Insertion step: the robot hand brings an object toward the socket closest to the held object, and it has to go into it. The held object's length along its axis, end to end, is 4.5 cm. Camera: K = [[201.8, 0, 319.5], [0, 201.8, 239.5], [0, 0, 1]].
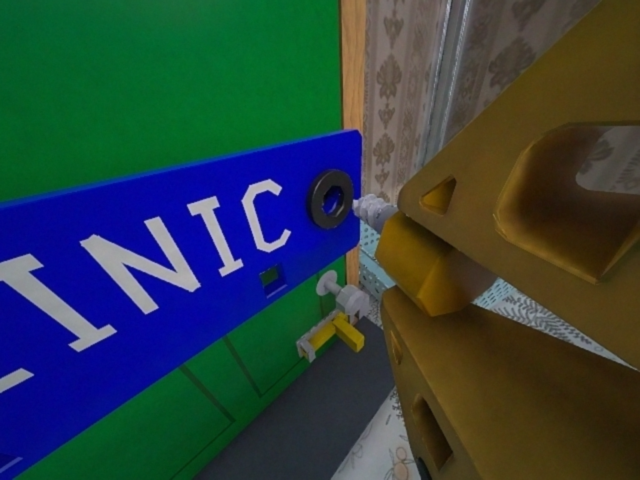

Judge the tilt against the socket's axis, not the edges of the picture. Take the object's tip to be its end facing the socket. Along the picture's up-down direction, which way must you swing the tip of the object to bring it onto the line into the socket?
Downward

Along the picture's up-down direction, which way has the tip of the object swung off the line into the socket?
Upward

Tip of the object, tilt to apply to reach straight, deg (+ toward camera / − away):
20°

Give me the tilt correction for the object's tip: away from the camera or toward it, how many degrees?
Toward the camera, 20°

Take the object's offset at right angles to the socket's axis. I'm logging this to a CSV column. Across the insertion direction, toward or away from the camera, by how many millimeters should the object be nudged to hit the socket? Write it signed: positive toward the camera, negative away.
5.5

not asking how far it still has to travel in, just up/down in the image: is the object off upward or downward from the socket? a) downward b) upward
b

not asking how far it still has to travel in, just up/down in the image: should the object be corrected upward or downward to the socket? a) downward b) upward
a
